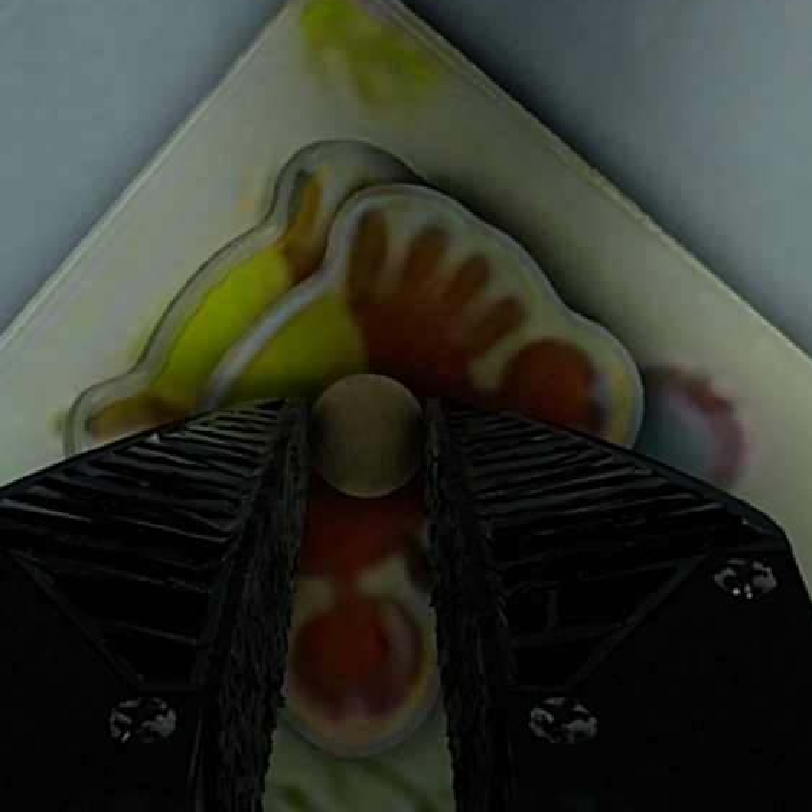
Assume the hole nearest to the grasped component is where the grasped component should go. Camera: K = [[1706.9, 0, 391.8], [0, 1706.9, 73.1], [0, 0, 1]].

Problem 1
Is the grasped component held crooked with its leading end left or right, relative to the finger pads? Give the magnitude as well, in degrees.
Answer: left, 0.5°
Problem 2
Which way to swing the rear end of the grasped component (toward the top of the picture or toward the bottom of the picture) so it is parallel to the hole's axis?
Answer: down
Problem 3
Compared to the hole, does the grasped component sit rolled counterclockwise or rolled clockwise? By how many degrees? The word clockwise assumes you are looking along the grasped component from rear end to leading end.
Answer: counterclockwise, 4.2°
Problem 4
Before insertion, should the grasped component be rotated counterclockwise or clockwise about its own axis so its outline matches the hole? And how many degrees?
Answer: clockwise, 4.2°
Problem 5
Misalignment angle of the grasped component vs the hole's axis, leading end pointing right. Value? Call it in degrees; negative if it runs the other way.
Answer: -9.6
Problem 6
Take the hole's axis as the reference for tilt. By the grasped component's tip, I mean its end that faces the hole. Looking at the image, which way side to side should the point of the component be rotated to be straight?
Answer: Right
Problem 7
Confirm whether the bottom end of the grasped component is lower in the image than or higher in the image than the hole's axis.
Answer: lower
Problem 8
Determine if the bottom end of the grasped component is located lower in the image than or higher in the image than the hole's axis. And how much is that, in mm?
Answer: lower, 4.7 mm
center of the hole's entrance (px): [313, 402]
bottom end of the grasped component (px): [377, 460]
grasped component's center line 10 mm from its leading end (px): [377, 456]
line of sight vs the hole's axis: 14.3°
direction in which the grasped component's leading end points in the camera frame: [-0.01, 0.26, 0.96]
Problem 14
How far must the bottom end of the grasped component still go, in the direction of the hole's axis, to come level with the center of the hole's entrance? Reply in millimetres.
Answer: Unclear from nearly end-on: probably 9 to 31 mm. A side view would settle it.
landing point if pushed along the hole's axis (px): [392, 443]
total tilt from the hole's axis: 16.1°
